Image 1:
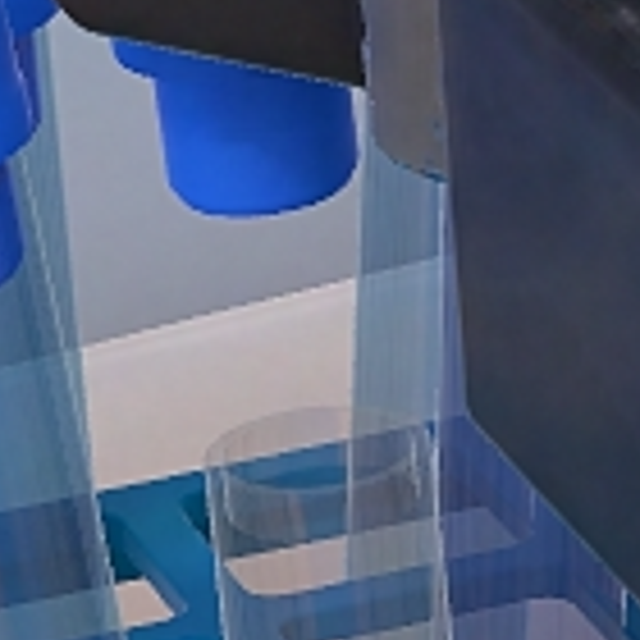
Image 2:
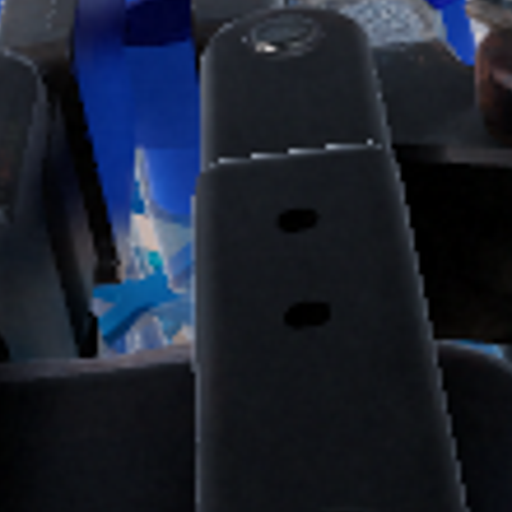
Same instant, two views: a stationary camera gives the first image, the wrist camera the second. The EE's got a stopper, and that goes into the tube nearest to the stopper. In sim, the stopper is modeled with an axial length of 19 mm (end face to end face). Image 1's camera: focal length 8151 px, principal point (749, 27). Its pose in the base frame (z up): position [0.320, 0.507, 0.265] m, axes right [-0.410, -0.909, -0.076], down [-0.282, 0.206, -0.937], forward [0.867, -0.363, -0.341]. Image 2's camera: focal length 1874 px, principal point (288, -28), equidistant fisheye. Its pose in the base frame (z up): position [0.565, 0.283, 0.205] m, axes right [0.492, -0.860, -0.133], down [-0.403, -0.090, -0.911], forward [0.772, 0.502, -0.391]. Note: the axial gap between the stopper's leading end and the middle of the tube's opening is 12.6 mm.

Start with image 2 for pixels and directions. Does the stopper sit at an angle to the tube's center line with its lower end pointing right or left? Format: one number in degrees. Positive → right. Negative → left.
+0.9
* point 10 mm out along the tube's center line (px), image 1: (299, 270)
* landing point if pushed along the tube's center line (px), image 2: (222, 300)
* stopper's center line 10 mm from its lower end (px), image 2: (185, 100)
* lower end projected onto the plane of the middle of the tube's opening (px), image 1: (289, 411)
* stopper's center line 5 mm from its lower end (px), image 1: (253, 94)
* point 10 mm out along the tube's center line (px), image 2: (169, 244)

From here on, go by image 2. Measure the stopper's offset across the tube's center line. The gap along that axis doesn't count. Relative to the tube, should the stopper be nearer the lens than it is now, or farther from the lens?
Nearer

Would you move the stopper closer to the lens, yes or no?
Yes
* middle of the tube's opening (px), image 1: (317, 450)
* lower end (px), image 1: (266, 185)
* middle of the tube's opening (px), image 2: (186, 330)
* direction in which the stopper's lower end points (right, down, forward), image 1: [0.11, 0.93, 0.34]
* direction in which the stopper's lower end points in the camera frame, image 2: [0.15, 0.92, 0.37]
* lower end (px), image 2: (203, 192)

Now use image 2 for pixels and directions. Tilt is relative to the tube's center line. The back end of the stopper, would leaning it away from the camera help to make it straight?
No

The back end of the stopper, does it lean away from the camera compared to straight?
Yes
